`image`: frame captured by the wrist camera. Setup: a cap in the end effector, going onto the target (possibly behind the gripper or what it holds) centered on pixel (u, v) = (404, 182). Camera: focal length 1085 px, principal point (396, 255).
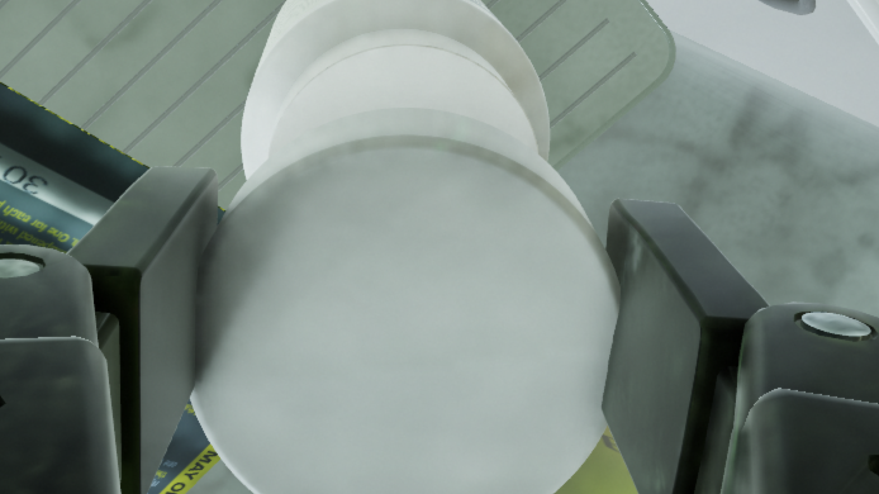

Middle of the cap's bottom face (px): (404, 304)
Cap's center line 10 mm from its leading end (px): (403, 336)
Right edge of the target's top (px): (541, 159)
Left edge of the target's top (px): (266, 206)
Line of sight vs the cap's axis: 21 degrees
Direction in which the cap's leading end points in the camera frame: [0.01, -0.32, 0.95]
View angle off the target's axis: 17 degrees
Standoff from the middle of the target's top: 36.0 mm
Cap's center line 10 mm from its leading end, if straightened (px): (409, 339)
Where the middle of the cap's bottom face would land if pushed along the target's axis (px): (390, 209)

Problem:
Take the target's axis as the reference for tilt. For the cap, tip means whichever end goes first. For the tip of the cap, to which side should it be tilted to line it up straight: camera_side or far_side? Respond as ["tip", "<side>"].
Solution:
["tip", "camera_side"]

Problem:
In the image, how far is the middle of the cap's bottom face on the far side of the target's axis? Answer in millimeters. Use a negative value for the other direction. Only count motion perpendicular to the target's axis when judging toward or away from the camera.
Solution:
3.7

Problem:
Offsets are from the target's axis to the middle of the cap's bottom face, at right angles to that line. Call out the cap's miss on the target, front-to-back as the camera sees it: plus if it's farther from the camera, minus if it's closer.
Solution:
+3.7 mm

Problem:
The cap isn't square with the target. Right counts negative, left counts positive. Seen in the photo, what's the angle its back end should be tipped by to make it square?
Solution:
-3°
